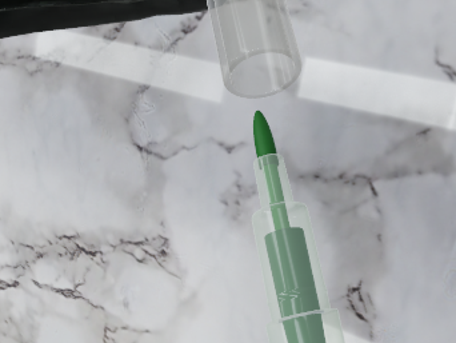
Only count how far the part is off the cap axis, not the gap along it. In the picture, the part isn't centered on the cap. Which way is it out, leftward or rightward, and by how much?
Leftward, 1.8 mm
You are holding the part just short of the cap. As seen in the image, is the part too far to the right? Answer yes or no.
No
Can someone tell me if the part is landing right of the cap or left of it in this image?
It's landing left of it.
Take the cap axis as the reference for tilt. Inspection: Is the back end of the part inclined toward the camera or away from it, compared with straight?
The back end is inclined 9° away from the camera.
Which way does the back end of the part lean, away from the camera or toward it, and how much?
Away from the camera, 9 degrees.
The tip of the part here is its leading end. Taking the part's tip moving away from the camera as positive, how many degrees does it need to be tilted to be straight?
9°
